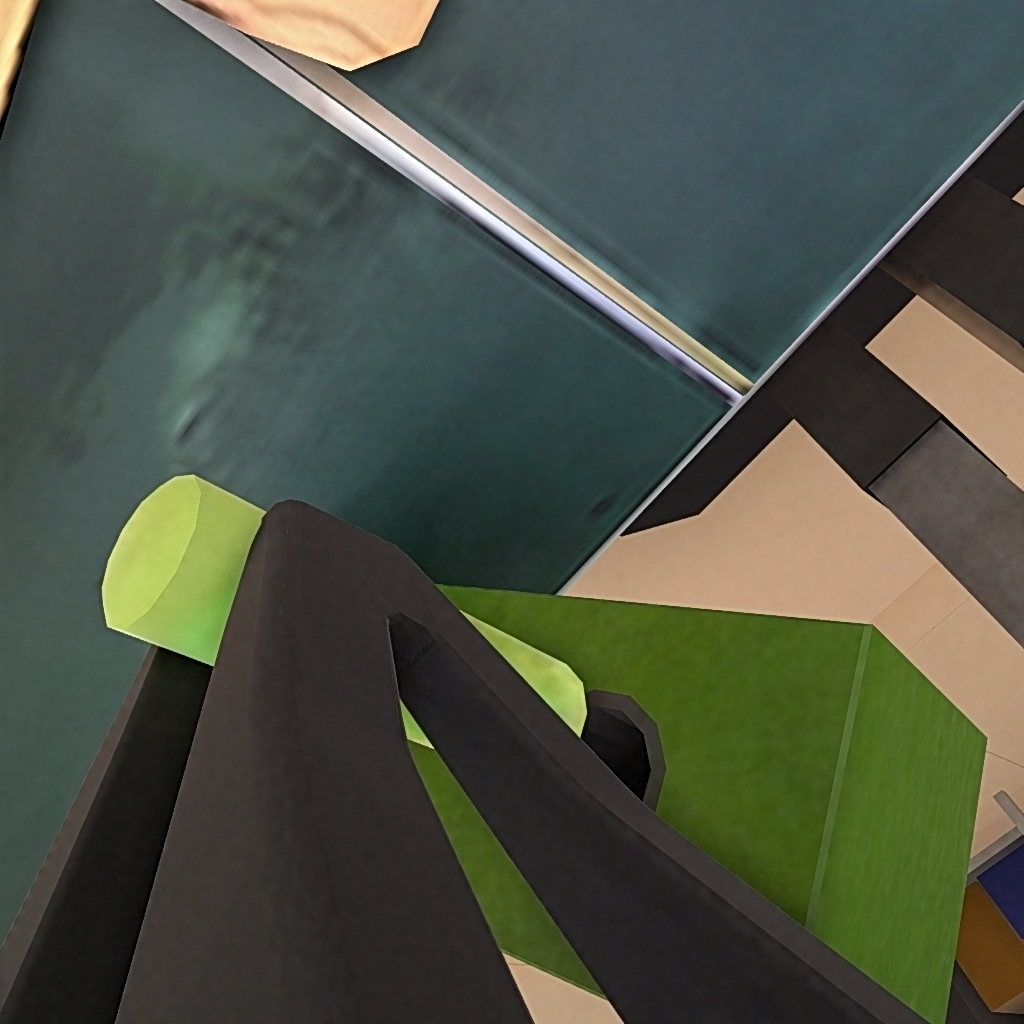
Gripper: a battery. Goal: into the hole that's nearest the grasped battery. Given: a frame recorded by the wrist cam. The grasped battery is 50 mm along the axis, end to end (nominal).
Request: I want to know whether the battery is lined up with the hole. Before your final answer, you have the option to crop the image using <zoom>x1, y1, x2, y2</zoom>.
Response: <zoom>450, 620, 750, 920</zoom>
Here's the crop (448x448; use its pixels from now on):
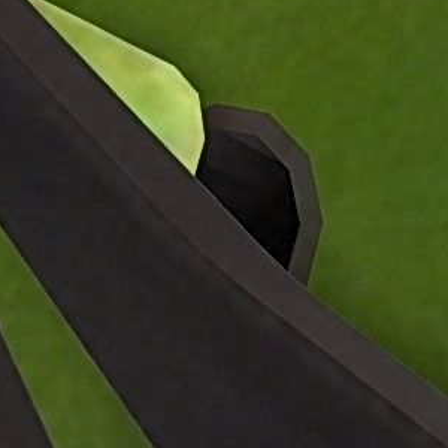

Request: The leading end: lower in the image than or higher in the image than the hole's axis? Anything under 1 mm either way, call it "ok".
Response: Higher

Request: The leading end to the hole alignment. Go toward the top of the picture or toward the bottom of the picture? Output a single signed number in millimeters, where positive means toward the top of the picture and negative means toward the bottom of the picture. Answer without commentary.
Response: -3.2

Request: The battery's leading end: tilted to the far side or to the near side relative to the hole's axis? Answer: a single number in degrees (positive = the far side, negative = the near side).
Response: -5

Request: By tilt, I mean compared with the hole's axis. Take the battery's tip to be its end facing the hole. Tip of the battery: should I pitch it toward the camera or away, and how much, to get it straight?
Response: Away, 5°
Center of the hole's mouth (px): (207, 230)
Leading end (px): (140, 153)
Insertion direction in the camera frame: [0.61, 0.43, 0.66]
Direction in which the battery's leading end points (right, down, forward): [0.67, 0.42, 0.60]
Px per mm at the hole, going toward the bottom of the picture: 12.7
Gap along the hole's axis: 11.1 mm
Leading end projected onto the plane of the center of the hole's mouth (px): (221, 192)
